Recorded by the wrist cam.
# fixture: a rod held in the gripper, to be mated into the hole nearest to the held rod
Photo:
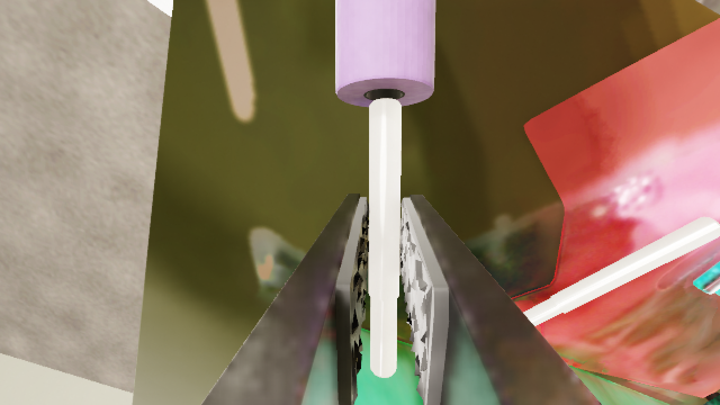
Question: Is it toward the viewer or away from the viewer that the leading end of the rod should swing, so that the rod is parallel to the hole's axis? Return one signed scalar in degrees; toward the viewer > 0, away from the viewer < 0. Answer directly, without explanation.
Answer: 0

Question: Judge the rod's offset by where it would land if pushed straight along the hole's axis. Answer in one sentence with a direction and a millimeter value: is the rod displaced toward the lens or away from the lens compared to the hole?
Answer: It is displaced 1.7 mm away from the lens.

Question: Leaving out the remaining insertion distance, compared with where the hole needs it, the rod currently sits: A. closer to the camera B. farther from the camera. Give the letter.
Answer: B
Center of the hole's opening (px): (384, 95)
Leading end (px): (385, 102)
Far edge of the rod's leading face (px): (385, 106)
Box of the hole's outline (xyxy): [366, 89, 402, 100]
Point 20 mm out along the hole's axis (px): (383, 164)
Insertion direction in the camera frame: [0.00, -1.00, -0.07]
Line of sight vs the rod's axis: 75°
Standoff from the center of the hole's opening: 1.5 mm
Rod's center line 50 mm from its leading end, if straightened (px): (384, 266)
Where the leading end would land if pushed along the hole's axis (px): (385, 97)
